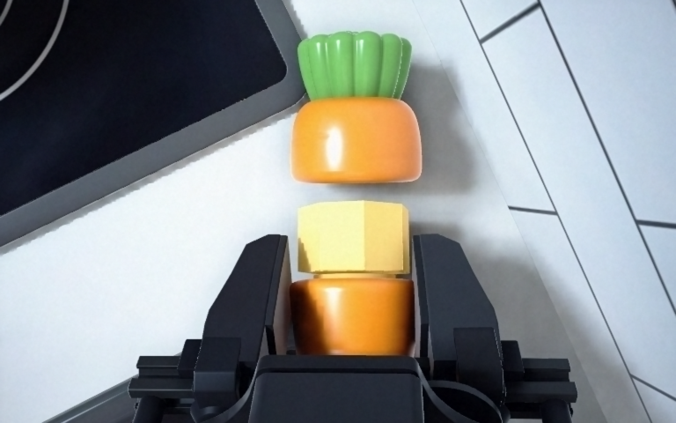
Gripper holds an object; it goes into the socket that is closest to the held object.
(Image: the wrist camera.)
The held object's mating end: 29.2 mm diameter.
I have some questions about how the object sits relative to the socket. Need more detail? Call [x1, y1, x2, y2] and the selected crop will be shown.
[220, 110, 510, 400]
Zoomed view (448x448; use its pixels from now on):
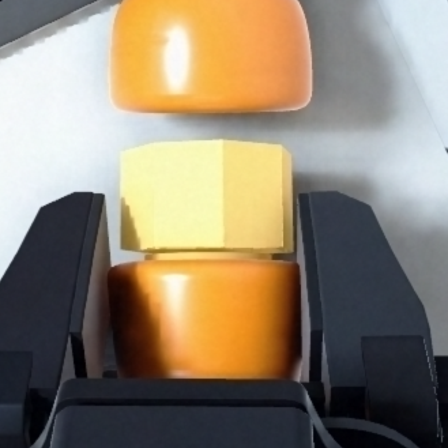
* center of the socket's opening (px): (210, 110)
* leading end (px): (207, 153)
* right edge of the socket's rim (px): (295, 109)
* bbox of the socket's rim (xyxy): [126, 108, 295, 112]
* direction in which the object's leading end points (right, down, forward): [0.00, -0.99, 0.14]
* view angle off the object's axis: 81.8°
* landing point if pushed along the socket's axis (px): (206, 110)

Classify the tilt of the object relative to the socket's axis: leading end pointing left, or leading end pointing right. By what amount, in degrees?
right, 0.4°

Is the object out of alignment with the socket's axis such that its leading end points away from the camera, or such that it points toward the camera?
away

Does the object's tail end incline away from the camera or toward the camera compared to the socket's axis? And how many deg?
toward, 12.0°
